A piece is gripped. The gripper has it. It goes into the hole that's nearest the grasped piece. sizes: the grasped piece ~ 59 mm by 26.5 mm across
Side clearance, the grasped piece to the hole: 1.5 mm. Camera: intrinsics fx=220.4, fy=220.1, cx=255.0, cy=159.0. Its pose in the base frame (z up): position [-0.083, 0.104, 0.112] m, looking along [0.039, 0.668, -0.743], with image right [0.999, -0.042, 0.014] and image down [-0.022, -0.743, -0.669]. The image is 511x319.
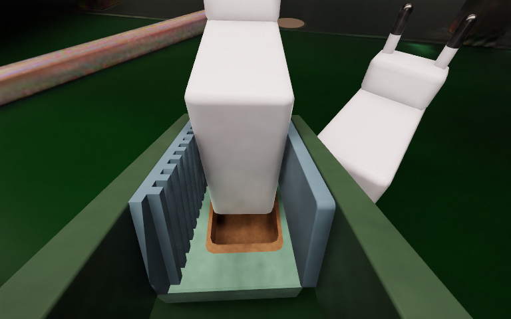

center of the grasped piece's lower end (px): (243, 164)
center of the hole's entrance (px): (244, 184)
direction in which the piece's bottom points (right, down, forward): [-0.03, 0.63, 0.78]
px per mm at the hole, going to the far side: 1.6
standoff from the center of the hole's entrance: 5 mm
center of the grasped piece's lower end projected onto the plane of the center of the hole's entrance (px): (244, 170)
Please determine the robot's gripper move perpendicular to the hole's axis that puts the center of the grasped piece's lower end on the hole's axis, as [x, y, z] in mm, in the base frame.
[-0.1, -9.1, 0.0]
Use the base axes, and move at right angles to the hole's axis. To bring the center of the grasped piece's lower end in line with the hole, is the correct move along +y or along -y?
-y
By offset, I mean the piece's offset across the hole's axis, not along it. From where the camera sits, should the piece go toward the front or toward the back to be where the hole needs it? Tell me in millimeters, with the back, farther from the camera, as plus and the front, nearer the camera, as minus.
-9 mm
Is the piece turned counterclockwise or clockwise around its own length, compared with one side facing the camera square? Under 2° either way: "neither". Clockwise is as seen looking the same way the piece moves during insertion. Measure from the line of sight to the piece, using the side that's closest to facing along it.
neither
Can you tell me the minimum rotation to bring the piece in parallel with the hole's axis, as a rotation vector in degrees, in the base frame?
[-3, -1, 0]
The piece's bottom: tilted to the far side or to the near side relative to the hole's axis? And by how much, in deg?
3° to the far side
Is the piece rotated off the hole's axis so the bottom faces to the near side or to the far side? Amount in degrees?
3° to the far side
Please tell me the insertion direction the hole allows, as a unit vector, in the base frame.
[0.00, 0.00, -1.00]
